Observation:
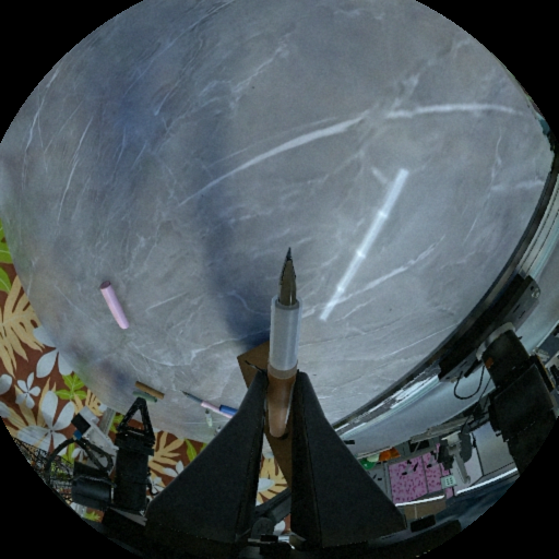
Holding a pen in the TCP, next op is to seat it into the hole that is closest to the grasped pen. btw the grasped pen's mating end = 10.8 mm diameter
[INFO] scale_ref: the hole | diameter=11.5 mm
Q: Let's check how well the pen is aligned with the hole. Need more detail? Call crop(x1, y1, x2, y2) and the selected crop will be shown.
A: crop(230, 370, 340, 480)
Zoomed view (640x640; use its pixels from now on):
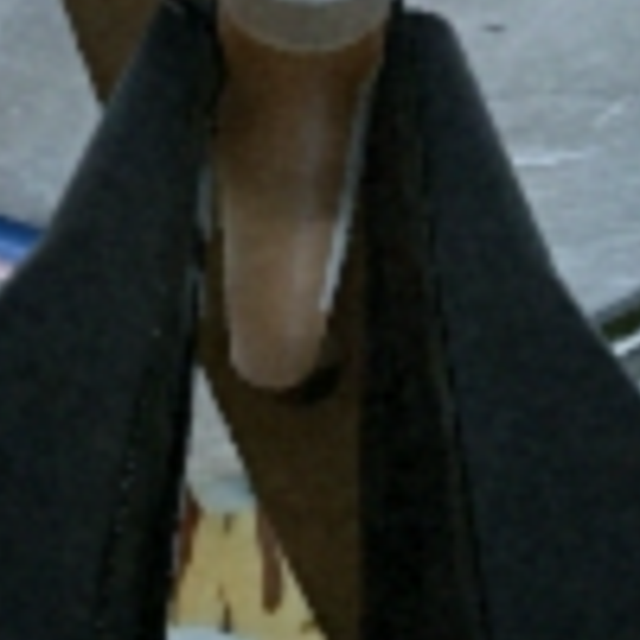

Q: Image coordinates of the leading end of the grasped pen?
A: x=273, y=357

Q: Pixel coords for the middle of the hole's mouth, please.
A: x=297, y=366

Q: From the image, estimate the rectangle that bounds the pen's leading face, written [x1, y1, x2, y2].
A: [232, 322, 314, 392]

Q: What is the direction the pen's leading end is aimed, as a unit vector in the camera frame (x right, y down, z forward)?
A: [-0.04, 0.87, 0.48]

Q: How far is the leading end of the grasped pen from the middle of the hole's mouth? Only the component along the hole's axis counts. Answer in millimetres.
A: 9 mm

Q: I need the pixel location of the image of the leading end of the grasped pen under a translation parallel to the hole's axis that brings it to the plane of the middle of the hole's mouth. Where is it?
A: x=295, y=372

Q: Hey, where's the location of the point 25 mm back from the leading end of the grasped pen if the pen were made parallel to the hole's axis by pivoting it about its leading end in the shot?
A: x=195, y=300

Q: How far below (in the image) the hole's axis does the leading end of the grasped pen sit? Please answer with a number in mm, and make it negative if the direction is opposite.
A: 1

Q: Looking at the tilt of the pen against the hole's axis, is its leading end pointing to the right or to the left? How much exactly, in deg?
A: Left, 20°

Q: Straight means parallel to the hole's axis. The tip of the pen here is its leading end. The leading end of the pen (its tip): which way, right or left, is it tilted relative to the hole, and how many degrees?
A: Left, 20°

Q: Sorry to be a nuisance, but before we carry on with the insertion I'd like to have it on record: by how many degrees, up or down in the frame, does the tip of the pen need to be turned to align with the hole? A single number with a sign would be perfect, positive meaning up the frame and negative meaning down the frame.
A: +6°

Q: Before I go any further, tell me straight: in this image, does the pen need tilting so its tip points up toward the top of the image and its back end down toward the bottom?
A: Yes

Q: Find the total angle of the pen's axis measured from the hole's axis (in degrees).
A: 21°
